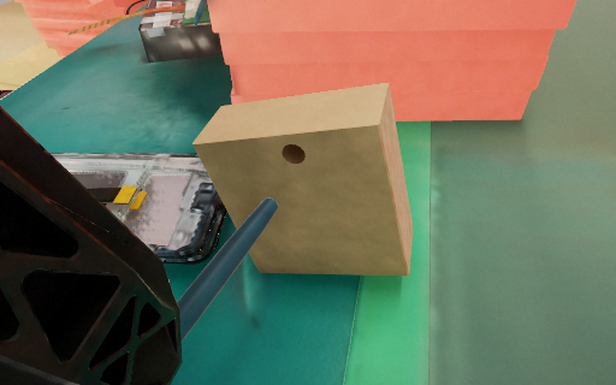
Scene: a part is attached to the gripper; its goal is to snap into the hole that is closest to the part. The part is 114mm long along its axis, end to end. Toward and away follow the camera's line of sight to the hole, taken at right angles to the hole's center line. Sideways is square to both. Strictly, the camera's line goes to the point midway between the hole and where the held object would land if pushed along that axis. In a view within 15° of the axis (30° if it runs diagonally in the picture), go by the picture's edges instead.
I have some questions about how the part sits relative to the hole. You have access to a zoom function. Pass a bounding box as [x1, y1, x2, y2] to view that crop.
[190, 140, 360, 310]
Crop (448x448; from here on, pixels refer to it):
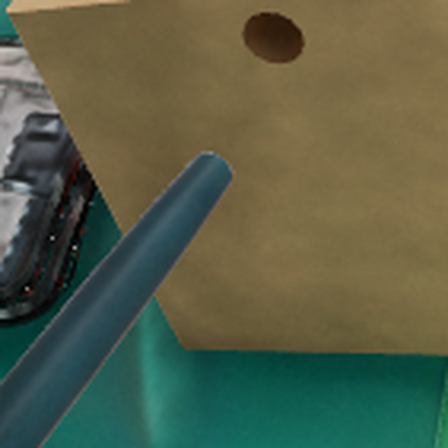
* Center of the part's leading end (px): (217, 164)
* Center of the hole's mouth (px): (273, 38)
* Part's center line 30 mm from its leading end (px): (66, 357)
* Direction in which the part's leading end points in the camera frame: [0.45, -0.63, 0.64]
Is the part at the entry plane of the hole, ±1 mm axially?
No
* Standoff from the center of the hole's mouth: 25 mm
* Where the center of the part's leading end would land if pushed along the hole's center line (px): (274, 39)
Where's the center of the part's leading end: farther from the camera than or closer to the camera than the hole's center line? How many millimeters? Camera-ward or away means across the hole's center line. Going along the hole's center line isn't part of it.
0 mm
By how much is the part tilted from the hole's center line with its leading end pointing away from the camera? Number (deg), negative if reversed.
-6
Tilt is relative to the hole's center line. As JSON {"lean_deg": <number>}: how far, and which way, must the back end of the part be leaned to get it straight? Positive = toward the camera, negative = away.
{"lean_deg": 6}
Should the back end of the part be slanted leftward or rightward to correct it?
It should be slanted rightward.
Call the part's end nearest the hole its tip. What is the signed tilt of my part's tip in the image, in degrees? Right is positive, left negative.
11°
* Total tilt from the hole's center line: 13°
